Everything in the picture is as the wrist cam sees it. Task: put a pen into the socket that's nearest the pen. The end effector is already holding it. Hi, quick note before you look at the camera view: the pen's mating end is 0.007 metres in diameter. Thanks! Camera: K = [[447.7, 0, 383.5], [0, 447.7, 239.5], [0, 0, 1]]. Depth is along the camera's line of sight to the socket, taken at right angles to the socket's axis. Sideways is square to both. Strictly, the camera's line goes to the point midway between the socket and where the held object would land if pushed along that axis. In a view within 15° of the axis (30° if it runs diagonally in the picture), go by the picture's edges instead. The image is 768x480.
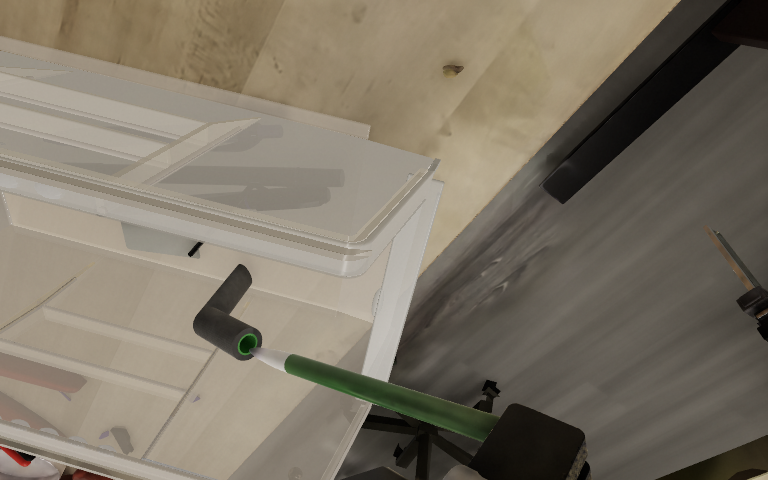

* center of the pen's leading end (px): (249, 349)
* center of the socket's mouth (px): (247, 344)
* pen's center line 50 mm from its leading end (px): (320, 373)
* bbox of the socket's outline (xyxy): [239, 335, 255, 353]
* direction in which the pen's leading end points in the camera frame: [-0.77, -0.04, 0.63]
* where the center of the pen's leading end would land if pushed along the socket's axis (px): (247, 348)
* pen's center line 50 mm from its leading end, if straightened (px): (316, 387)
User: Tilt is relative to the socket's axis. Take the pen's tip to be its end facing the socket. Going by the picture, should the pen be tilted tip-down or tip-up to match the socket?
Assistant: tip-up
